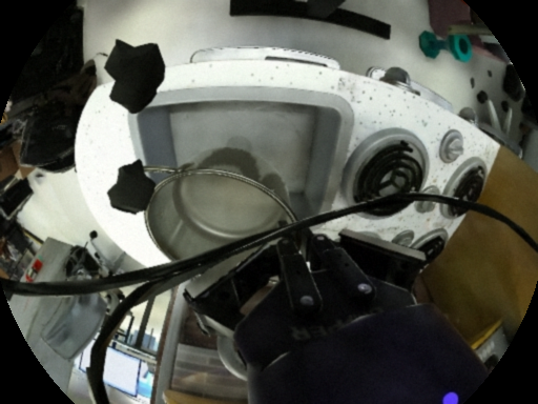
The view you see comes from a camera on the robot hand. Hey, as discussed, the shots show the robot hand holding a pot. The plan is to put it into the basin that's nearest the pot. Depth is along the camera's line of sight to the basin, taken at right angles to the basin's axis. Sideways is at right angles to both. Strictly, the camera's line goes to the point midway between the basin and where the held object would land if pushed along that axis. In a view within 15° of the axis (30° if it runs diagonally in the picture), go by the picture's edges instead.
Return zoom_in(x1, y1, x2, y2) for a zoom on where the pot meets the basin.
zoom_in(60, 0, 390, 330)
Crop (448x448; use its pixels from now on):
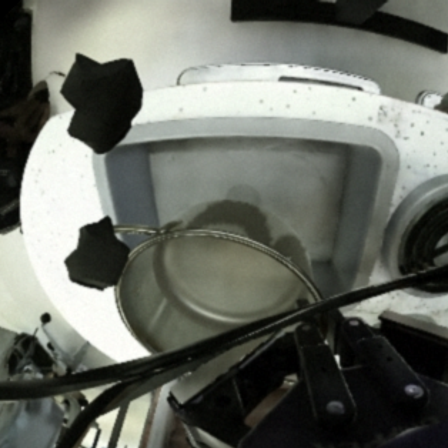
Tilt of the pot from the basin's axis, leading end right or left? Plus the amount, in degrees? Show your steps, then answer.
Leading end at x=232, y=268
50 mm back along its center line: x=217, y=315
If it were straight, that would be at x=220, y=316
The difference has a component of 2.3 px left
At about 1.62 px/mm, that's 2.3 / 1.62 = 1.4 mm
Its back end leans asin(1.4 / 50) = 2° that way, so its leading end points right
=> Right, 2°
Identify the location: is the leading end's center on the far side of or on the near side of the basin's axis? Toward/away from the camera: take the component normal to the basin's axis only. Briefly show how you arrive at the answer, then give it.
Leading end at x=232, y=268, basin at x=233, y=232
Gap along the axis ≈ 32.2 mm
Pushed straight in, it lands at x=238, y=246
Its miss has a component of 12.1 px to the far side
Scale that way ≈ 1.01 px/mm
Offset = 12.1 / 1.01 = 12.0 mm
=> Far side
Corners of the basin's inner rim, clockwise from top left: x=101, y=147, x=386, y=148, x=347, y=306, x=139, y=295
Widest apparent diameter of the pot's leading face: 135 px
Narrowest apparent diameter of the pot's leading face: 109 px
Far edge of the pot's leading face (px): x=219, y=313
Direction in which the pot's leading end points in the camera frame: [0.03, -0.60, 0.80]
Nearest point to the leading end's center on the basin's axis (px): x=226, y=253
